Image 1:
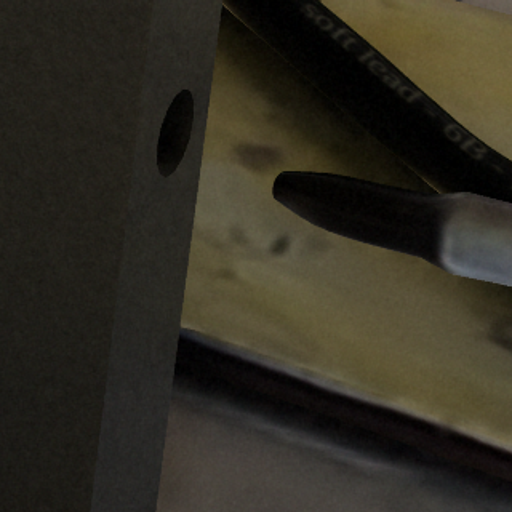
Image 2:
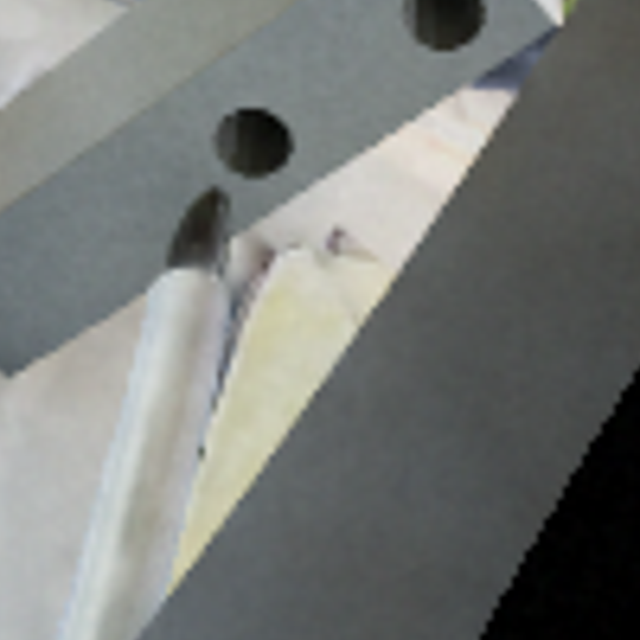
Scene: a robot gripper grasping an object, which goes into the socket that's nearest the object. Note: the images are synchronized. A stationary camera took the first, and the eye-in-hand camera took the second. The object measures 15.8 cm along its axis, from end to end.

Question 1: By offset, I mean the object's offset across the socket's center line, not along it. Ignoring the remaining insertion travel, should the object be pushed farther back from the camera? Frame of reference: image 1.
Yes.

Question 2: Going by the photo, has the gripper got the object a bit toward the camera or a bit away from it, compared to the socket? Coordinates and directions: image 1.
A bit toward the camera, 1.6 mm.

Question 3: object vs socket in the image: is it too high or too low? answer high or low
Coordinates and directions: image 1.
low
